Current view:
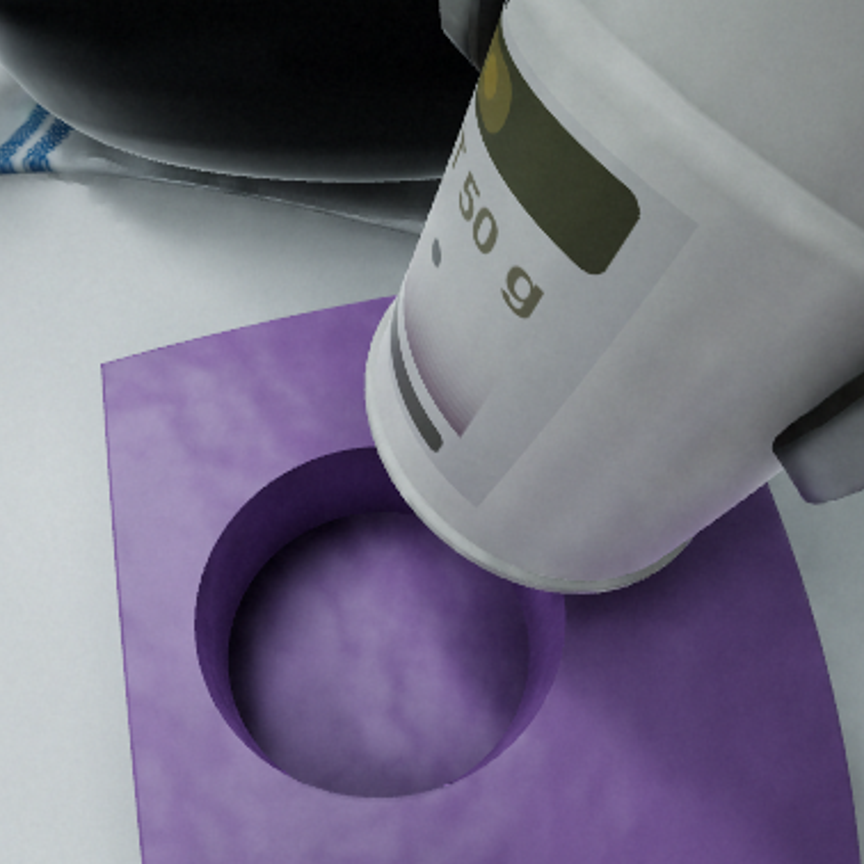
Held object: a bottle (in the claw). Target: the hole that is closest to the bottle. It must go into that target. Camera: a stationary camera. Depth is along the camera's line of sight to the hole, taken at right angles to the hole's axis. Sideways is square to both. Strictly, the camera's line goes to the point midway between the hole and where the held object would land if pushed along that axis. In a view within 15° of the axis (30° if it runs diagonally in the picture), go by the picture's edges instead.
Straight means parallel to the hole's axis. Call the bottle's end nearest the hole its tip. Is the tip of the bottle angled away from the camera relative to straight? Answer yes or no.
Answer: yes
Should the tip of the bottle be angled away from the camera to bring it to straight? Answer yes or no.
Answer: no
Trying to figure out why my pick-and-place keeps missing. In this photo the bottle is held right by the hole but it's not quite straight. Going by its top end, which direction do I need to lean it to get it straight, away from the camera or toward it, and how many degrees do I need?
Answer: Away from the camera, 3°
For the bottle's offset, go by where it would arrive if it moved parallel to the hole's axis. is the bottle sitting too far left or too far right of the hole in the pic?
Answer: too far right
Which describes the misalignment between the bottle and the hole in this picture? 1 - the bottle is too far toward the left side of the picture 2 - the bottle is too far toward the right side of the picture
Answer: 2
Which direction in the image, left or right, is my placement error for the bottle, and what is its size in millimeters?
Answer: Right, 14.2 mm
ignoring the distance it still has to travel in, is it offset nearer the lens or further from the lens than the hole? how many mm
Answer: further from the lens, 26.5 mm
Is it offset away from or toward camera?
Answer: Away
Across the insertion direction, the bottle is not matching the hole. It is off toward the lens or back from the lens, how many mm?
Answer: Back from the lens, 26.5 mm.
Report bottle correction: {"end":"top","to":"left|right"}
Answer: {"end":"top","to":"left"}
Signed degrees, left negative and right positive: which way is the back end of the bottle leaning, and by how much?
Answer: +11°
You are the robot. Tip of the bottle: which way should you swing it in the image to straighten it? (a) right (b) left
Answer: a
